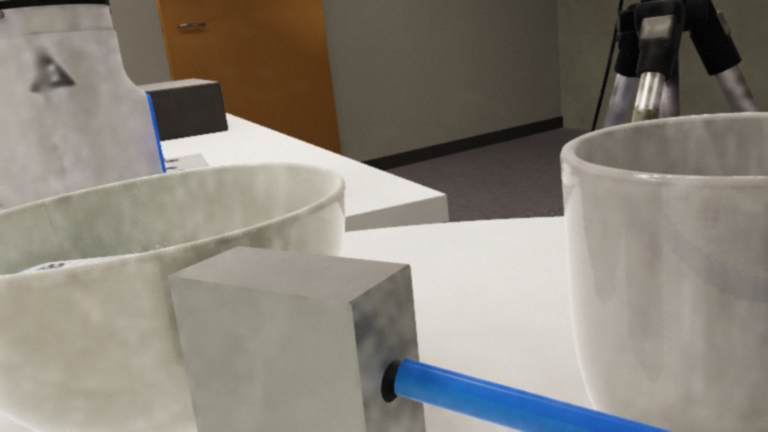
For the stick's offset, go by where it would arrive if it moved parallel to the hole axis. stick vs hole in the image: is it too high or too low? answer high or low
high
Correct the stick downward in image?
Yes
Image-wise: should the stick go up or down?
Down
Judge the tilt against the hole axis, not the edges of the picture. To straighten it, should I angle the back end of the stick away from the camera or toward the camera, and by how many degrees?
Toward the camera, 9 degrees
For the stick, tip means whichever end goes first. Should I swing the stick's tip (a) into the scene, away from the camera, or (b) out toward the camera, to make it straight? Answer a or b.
a
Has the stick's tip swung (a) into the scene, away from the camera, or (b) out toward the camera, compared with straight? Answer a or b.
b
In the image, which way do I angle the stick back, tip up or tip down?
Tip down
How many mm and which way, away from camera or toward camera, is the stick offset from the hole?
1.3 mm toward the camera.
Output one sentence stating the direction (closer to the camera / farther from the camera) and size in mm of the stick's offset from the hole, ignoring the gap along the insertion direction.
The stick is 1.3 mm closer to the camera.
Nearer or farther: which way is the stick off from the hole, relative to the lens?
Nearer
